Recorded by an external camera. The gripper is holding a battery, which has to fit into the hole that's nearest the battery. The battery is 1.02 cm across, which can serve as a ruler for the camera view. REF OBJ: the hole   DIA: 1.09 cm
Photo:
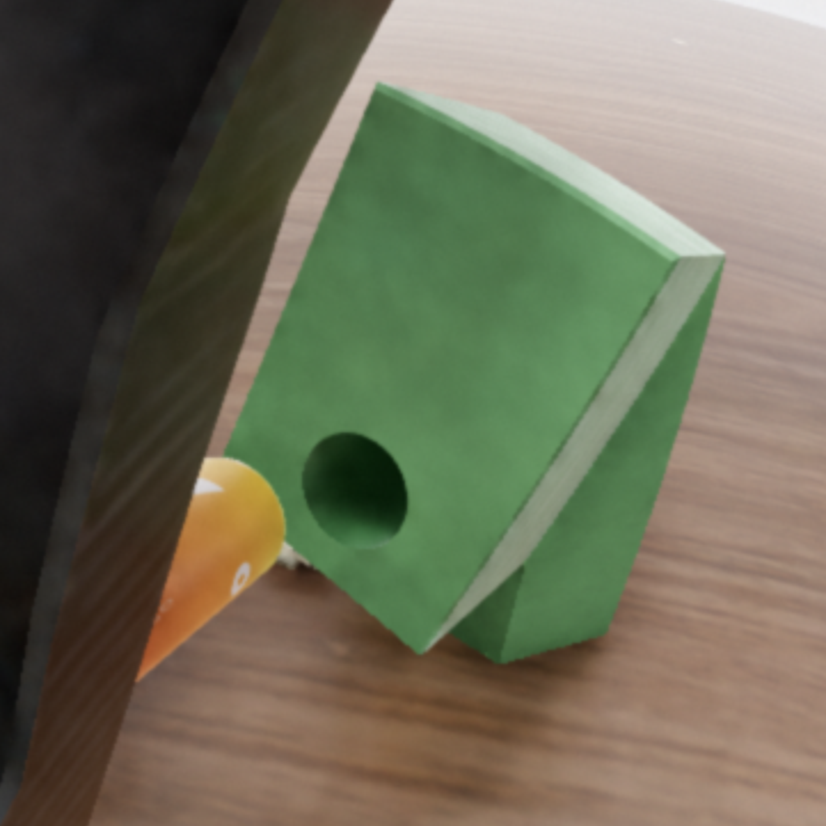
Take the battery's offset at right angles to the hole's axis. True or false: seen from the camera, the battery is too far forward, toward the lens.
False

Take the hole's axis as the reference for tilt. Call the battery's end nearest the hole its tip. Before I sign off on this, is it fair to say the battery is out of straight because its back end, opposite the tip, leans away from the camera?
No

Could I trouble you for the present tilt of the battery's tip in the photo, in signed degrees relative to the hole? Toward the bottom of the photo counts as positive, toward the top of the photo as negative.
-6°

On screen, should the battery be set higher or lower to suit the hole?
lower

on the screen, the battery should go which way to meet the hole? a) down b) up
a

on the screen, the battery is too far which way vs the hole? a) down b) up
b
